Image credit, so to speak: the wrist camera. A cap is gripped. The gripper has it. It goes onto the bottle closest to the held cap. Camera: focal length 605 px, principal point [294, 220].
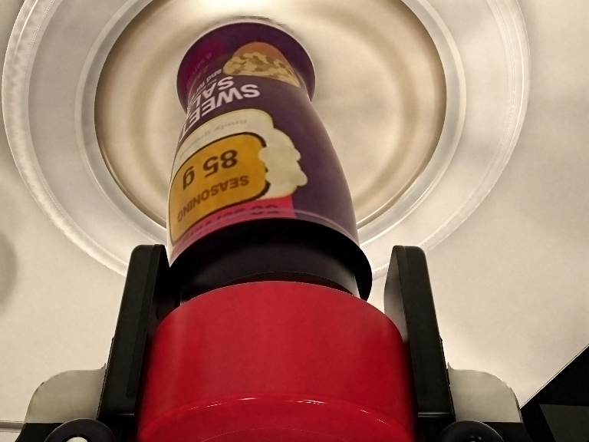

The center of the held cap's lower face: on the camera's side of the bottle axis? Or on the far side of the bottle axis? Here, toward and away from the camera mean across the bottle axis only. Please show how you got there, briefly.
Leading end at [278, 355], bottle at [273, 333]
Gap along the axis ≈ 12.9 mm
Pushed straight on, it lands at [272, 304]
Its miss has a component of 28.3 px towards the camera
Scale that way ≈ 2.74 px/mm
Offset = 28.3 / 2.74 = 10.3 mm
So: Camera's side
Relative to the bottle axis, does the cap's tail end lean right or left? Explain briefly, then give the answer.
Leading end at [278, 355]
10 mm back along its center line: [277, 402]
If it were straight, that would be at [283, 400]
The difference has a component of 6.2 px left
At about 5.32 px/mm, that's 6.2 / 5.32 = 1.2 mm
Its tail end leans asin(1.2 / 10) = 7° that way, so its leading end points right
So: Left
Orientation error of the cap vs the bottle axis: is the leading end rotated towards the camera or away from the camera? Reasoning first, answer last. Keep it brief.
If it were straight, the cap would be seen about 57° from end-on
It's seen about 59° from end-on
Its tail end leans 59 - 57 = 2° away from the camera, so its leading end points towards the camera
So: Towards
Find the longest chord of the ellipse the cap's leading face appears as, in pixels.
250 px
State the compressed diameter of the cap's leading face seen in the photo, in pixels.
132 px
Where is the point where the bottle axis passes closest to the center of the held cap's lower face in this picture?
[278, 383]
